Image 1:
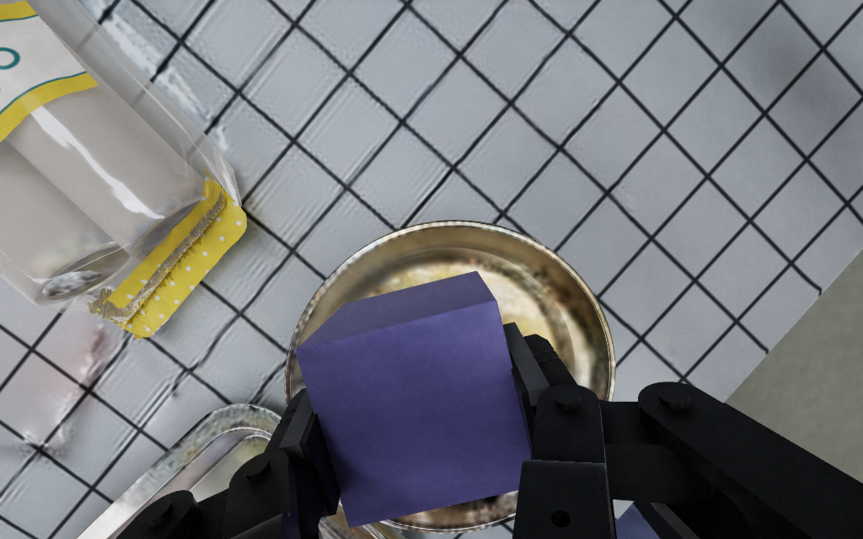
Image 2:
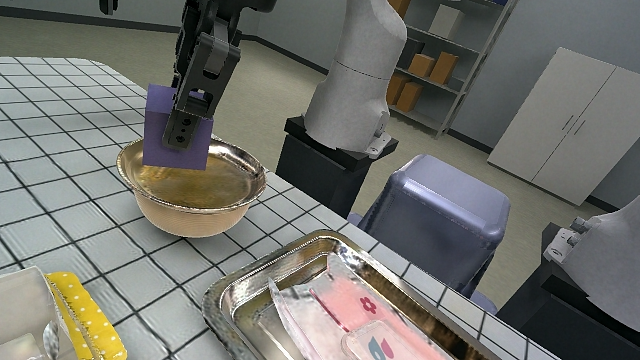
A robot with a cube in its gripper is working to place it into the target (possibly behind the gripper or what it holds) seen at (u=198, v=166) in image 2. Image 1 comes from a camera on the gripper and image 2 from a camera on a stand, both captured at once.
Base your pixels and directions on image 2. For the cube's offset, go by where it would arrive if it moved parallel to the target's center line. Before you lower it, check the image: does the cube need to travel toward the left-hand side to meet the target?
No
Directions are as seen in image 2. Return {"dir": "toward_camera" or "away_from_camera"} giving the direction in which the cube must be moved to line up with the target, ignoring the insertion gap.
{"dir": "away_from_camera"}
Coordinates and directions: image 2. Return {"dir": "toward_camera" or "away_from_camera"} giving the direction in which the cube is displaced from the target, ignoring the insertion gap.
{"dir": "toward_camera"}
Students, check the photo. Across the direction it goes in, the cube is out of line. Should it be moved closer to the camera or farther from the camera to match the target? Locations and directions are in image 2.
Farther
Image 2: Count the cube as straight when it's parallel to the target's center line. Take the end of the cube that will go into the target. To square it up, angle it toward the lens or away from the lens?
Toward the lens
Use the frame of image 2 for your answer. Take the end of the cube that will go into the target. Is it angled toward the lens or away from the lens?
Away from the lens
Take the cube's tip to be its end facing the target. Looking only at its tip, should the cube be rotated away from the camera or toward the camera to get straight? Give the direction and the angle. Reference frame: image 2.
Toward the camera, 3°
